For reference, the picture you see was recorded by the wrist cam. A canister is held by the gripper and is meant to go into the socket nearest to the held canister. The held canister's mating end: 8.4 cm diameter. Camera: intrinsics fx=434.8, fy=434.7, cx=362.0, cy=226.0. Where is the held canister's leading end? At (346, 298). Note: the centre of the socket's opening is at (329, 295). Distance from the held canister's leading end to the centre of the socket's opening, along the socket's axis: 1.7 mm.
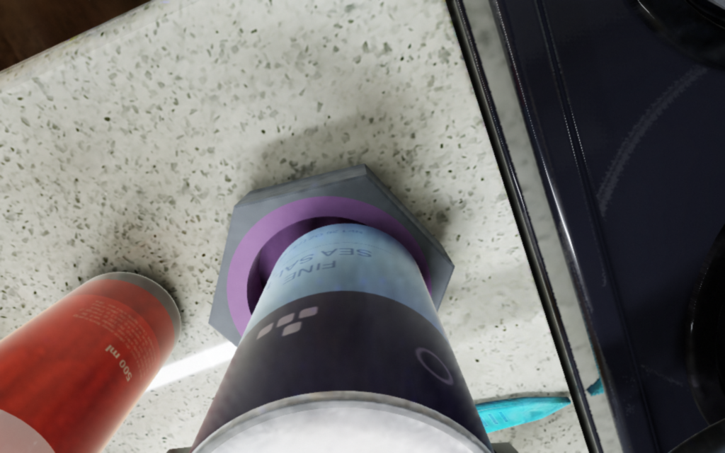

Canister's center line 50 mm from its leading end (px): (346, 350)
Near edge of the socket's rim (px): (334, 216)
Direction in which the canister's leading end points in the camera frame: [-0.03, -0.28, 0.96]
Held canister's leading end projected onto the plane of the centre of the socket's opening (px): (346, 297)
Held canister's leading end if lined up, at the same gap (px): (329, 297)
